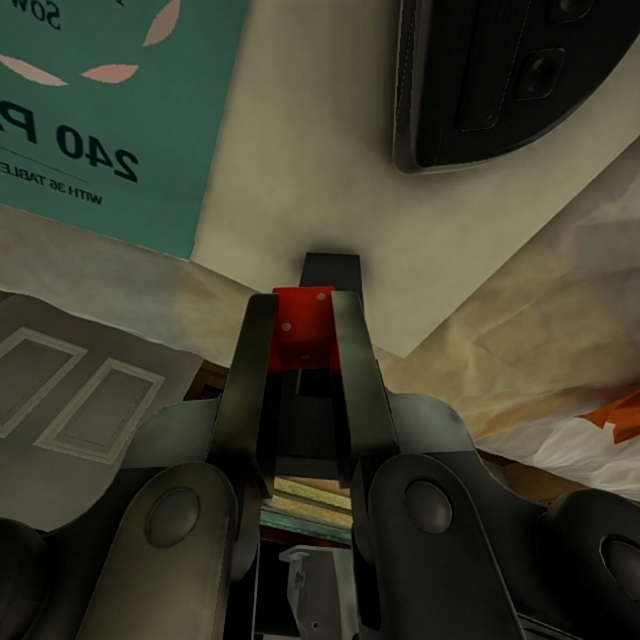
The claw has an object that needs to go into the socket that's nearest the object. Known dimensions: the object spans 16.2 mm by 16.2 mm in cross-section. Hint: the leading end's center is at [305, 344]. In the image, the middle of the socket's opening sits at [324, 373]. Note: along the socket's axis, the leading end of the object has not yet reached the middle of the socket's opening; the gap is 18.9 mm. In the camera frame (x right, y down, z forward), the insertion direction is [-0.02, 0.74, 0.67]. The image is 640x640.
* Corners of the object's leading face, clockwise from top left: [278, 321], [331, 320], [335, 369], [275, 371]
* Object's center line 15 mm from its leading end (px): [304, 313]
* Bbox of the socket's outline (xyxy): [294, 352, 351, 399]
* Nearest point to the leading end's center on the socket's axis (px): [326, 335]
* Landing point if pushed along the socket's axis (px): [306, 382]
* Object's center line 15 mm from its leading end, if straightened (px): [304, 302]
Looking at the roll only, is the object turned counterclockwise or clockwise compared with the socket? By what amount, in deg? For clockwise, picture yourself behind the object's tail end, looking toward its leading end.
Counterclockwise, 7°
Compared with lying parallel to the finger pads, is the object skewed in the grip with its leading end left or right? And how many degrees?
0°
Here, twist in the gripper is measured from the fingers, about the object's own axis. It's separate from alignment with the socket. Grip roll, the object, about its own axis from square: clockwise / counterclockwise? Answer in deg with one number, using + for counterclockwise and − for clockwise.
+1
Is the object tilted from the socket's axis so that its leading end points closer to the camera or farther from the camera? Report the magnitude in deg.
Farther, 14°
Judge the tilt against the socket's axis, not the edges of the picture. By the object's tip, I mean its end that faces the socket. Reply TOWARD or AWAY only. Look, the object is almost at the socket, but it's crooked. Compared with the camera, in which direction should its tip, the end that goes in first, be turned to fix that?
TOWARD
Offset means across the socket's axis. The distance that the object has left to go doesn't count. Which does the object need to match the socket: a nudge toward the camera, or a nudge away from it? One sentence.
It needs a nudge away from the camera.
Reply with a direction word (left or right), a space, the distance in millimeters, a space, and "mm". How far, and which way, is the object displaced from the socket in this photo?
left 6 mm
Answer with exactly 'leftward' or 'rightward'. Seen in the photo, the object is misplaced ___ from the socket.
leftward
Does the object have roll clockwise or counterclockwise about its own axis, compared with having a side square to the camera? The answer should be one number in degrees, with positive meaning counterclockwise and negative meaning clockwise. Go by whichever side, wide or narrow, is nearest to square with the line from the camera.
0
